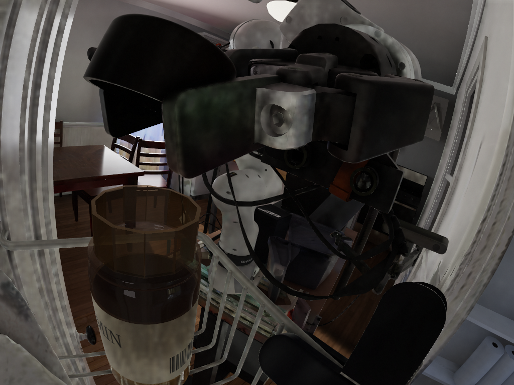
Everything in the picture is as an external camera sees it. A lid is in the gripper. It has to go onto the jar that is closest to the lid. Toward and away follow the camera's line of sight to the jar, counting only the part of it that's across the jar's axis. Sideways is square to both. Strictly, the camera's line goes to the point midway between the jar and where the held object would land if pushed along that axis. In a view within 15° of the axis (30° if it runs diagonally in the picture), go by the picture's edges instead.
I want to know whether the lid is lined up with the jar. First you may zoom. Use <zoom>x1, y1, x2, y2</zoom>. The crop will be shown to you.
<zoom>10, 0, 280, 270</zoom>
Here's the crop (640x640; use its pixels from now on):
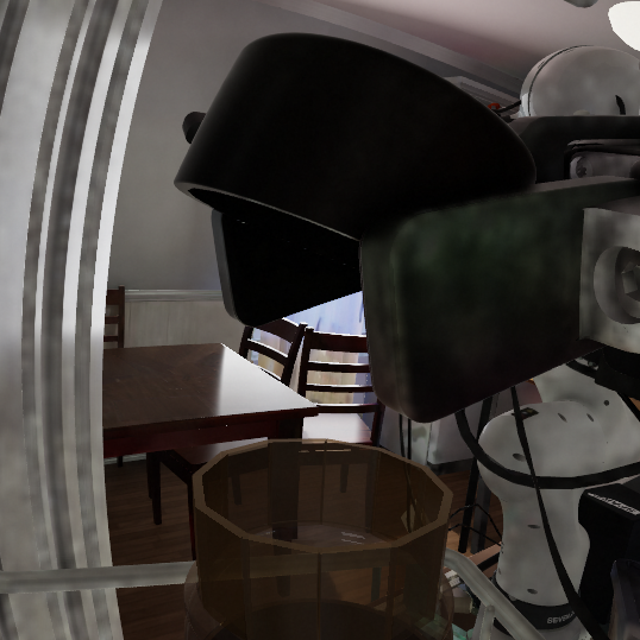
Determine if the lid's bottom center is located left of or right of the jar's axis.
left
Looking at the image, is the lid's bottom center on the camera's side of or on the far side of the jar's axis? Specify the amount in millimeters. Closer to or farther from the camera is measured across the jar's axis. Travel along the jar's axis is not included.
far side, 1.4 mm
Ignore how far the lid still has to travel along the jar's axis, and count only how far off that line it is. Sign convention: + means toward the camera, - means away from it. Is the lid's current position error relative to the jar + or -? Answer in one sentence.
The error is -.
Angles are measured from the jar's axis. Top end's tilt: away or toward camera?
away
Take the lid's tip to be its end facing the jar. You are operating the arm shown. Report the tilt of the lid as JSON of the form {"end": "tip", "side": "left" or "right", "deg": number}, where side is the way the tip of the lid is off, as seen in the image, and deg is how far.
{"end": "tip", "side": "left", "deg": 14}
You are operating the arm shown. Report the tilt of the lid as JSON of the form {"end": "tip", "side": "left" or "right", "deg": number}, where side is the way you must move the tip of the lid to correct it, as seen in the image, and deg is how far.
{"end": "tip", "side": "right", "deg": 14}
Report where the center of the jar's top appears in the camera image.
(323, 484)
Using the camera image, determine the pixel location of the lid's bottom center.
(326, 246)
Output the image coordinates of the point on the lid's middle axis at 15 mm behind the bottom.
(374, 144)
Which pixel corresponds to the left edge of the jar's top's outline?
(193, 474)
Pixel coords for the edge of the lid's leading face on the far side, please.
(323, 256)
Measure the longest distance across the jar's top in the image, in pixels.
261 px
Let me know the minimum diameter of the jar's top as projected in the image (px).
113 px
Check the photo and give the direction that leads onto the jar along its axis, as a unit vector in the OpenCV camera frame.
[-0.22, 0.93, 0.31]
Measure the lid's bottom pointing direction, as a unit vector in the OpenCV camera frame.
[-0.38, 0.92, 0.08]
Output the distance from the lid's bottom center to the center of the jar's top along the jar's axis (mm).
33.0 mm
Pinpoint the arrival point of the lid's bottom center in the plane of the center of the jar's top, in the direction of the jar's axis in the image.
(301, 479)
